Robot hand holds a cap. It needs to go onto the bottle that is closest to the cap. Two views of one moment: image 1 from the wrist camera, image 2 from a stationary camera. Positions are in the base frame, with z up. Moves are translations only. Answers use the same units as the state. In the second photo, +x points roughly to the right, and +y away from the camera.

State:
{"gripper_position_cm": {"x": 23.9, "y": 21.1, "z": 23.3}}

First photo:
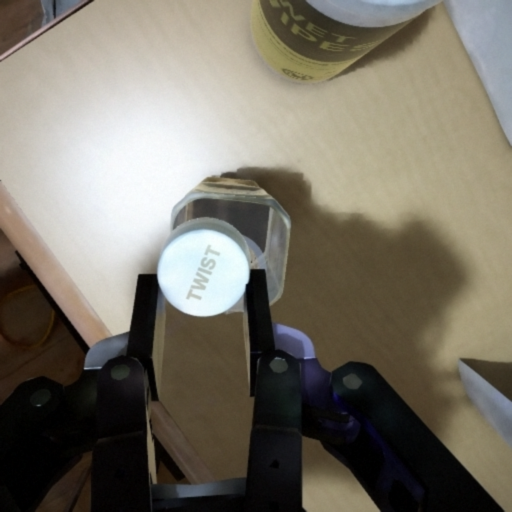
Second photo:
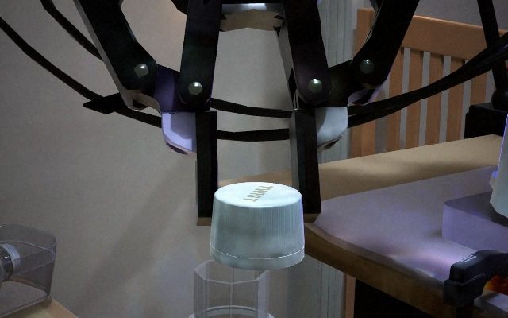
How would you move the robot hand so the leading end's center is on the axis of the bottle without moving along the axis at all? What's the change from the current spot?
{"x": -0.9, "y": 0.9, "z": 0.0}
